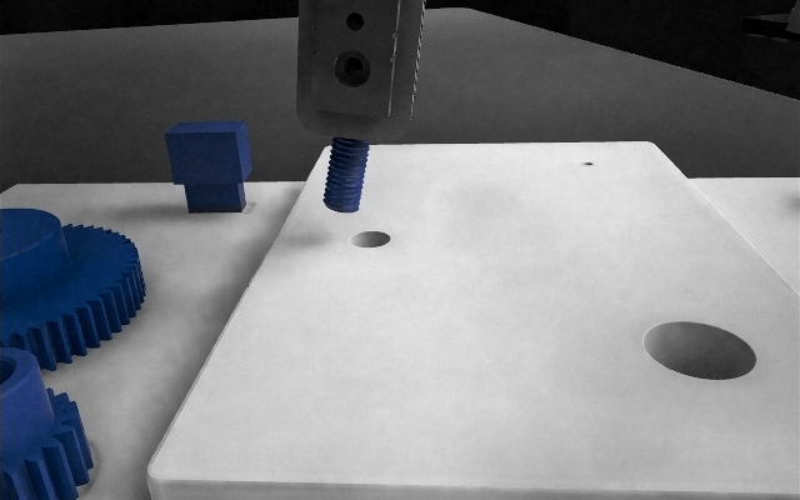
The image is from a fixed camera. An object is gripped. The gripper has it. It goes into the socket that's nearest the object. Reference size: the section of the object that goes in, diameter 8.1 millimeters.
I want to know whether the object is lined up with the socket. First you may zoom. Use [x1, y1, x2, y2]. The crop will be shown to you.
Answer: [260, 110, 420, 270]
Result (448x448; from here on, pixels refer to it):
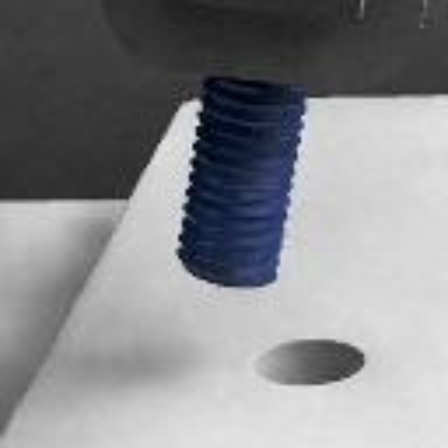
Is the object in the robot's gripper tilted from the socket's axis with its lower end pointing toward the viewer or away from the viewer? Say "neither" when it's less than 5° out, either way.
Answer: neither
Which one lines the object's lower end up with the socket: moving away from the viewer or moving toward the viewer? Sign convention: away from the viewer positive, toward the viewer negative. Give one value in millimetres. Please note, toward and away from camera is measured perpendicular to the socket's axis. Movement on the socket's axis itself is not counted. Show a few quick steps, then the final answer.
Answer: Lower end at (226, 267), socket at (308, 360)
Gap along the axis ≈ 8.2 mm
Pushed straight in, it lands at (233, 360)
Its miss has a component of 5.1 px away from the viewer
Scale that way ≈ 5.04 px/mm
Offset = 5.1 / 5.04 = 1.0 mm
So: -1.0
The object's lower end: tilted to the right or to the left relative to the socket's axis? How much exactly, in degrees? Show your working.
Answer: Lower end at (226, 267)
10 mm back along its center line: (245, 150)
If it were straight, that would be at (217, 147)
The difference has a component of 27.9 px to the right
At about 12.95 px/mm, that's 27.9 / 12.95 = 2.2 mm
Its top leans asin(2.2 / 10) = 13° that way, so its lower end points to the left
So: left, 13°
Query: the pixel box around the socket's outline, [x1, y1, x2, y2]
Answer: [252, 338, 363, 384]
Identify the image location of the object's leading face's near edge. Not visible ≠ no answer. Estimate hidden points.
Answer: (226, 288)
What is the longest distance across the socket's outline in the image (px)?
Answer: 111 px
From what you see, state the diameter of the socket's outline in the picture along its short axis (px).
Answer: 45 px
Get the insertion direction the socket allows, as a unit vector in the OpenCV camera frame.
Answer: [0.03, 0.90, 0.43]
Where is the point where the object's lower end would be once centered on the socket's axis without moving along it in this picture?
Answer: (302, 267)
